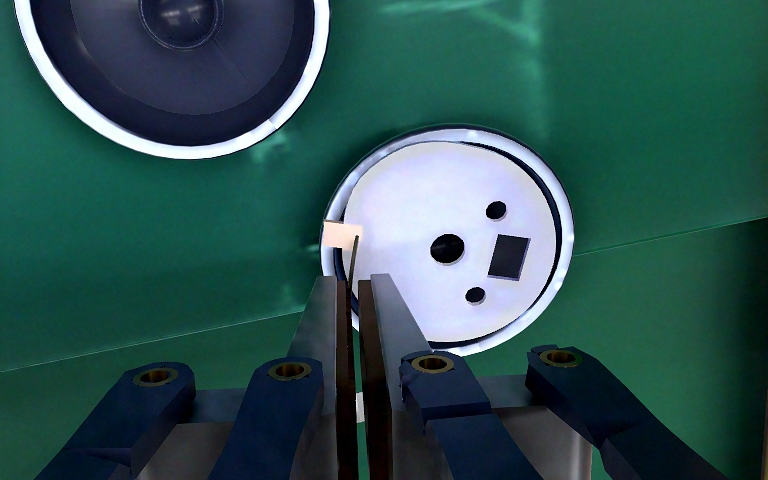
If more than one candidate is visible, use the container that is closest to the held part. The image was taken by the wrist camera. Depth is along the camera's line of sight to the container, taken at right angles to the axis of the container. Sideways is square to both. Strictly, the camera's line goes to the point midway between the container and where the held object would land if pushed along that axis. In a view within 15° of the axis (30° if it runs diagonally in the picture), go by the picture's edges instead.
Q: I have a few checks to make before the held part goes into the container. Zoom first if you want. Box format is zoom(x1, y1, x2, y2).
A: zoom(210, 20, 670, 480)
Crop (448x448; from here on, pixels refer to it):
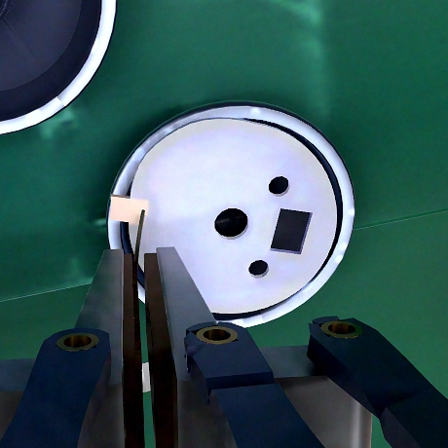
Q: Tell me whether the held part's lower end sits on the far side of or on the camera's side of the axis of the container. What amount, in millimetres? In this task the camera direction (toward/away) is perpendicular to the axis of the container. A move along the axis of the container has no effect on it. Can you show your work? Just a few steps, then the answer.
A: Leading end at (222,222), container at (232,226)
Gap along the axis ≈ 3.6 mm
Pushed straight in, it lands at (220,216)
Its miss has a component of 13.7 px towards the camera
Scale that way ≈ 3.36 px/mm
Offset = 13.7 / 3.36 = 4.1 mm
Answer: camera's side, 4.1 mm
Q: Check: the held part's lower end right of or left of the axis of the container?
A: left
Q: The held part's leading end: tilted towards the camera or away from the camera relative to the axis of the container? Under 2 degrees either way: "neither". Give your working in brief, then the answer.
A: Leading end at (222,222)
30 mm back along its center line: (242,279)
If it were straight, that would be at (244,281)
The difference has a component of 2.3 px towards the camera
At about 3.91 px/mm, that's 2.3 / 3.91 = 0.6 mm
Its rear end leans asin(0.6 / 30) = 1° that way, so its leading end points away from the camera
Answer: neither
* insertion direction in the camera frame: [-0.08, -0.42, 0.90]
